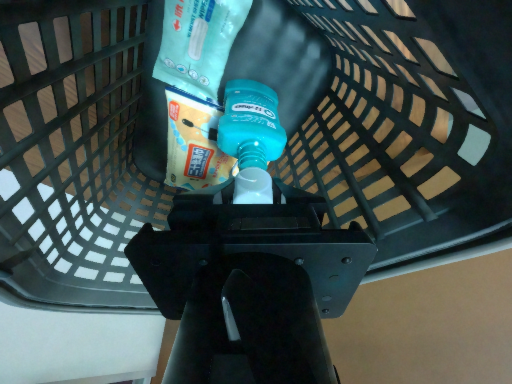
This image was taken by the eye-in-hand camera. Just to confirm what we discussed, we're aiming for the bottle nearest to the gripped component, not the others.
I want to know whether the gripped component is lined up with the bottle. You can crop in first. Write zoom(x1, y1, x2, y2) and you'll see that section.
zoom(210, 140, 310, 240)
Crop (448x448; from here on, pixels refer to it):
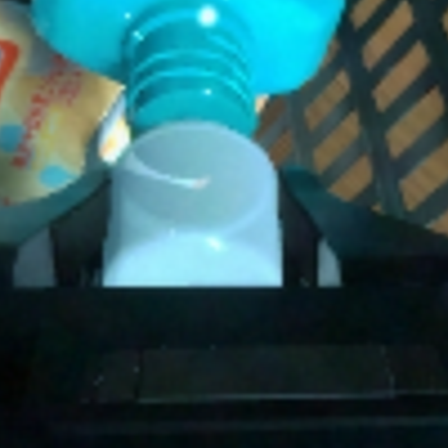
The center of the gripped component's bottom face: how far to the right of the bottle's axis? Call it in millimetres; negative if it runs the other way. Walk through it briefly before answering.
Leading end at x=192, y=175, bottle at x=190, y=140
Gap along the axis ≈ 7.6 mm
Pushed straight on, it lands at x=191, y=149
Its miss has a component of 0.8 px to the right
Scale that way ≈ 4.71 px/mm
Offset = 0.8 / 4.71 = 0.2 mm
=> +0.2
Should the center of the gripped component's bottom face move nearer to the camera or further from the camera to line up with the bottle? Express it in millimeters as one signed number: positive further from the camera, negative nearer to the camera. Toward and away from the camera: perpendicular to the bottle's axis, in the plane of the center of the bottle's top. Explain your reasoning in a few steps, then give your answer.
Leading end at x=192, y=175, bottle at x=190, y=140
Gap along the axis ≈ 7.6 mm
Pushed straight on, it lands at x=191, y=149
Its miss has a component of 8.4 px further from the camera
Scale that way ≈ 3.36 px/mm
Offset = 8.4 / 3.36 = 2.5 mm
=> -2.5
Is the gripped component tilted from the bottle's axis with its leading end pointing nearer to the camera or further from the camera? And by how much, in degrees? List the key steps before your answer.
Leading end at x=192, y=175
20 mm back along its center line: x=192, y=248
If it were straight, that would be at x=194, y=251
The difference has a component of 2.5 px nearer to the camera
At about 3.2 px/mm, that's 2.5 / 3.2 = 0.8 mm
Its rear end leans asin(0.8 / 20) = 2° that way, so its leading end points further from the camera
=> 2° further
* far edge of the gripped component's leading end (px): x=193, y=223
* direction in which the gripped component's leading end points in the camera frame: [-0.01, -0.75, 0.66]
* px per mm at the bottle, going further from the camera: 3.4
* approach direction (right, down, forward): [-0.03, -0.78, 0.63]
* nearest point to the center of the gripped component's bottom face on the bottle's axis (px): x=191, y=166
